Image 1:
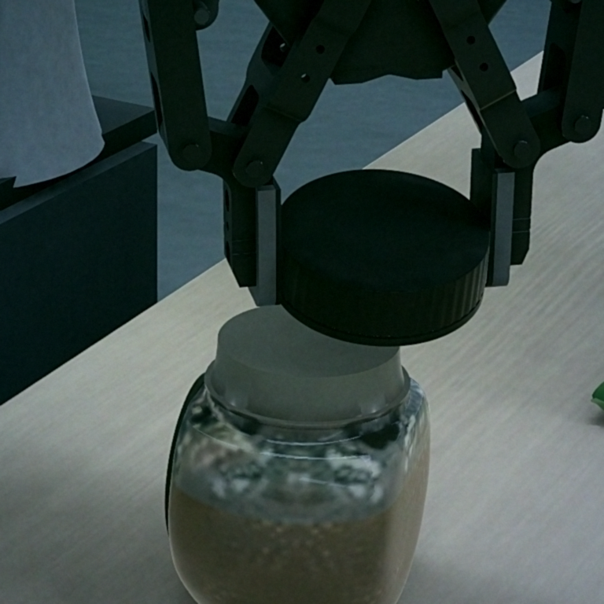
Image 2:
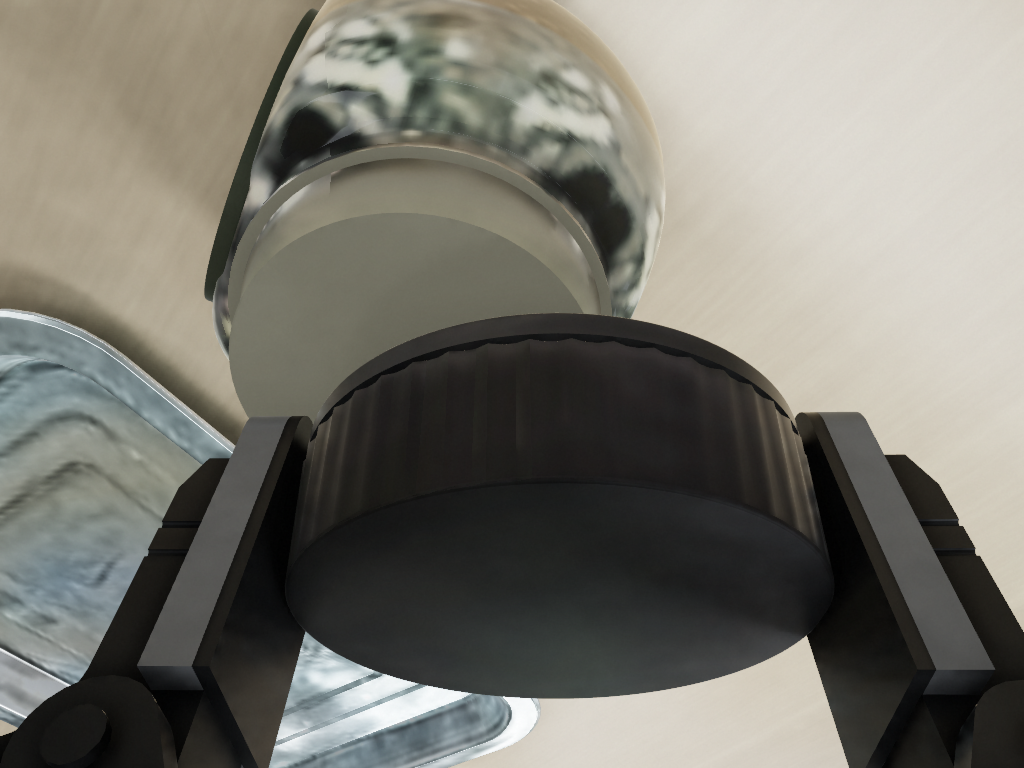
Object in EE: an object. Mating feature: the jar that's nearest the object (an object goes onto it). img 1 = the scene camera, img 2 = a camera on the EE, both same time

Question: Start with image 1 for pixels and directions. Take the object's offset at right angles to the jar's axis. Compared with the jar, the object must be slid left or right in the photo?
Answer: Left
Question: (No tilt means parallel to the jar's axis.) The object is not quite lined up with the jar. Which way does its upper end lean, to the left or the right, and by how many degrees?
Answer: To the right, 2°
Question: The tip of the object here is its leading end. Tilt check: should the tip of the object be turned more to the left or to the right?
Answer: right
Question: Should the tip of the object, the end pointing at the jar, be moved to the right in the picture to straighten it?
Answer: Yes
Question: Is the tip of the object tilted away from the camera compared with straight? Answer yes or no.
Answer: yes
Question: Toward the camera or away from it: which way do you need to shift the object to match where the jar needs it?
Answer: Toward
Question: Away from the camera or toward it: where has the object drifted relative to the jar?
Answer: Away from it
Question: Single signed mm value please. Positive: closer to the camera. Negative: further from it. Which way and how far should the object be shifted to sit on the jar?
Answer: 2
